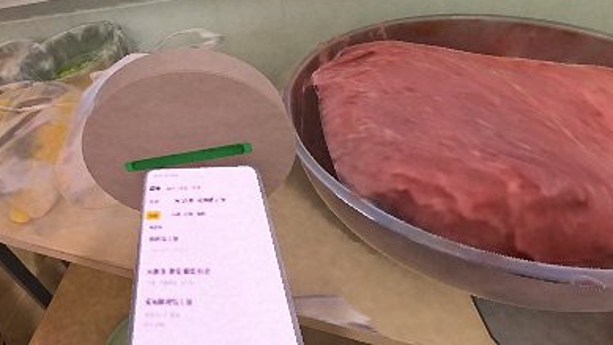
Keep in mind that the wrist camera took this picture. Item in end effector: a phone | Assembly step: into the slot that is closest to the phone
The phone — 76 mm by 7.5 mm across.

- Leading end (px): (200, 168)
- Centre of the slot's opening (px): (186, 157)
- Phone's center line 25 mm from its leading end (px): (202, 200)
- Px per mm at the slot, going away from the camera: 1.0
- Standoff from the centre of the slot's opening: 3 mm
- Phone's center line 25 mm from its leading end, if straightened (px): (202, 200)
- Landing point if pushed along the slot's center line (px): (200, 165)
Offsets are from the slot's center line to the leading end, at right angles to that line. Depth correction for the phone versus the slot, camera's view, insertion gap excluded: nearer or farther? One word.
nearer
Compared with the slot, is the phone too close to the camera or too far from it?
Too far
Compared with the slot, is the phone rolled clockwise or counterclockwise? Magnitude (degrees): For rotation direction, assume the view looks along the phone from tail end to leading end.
10° clockwise
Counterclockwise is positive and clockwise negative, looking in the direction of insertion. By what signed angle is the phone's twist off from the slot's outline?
-10°
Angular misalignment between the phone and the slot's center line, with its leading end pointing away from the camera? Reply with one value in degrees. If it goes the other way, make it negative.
1
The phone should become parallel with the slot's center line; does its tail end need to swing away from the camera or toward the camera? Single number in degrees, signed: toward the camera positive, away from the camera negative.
-1
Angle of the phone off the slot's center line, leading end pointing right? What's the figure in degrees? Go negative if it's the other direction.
0
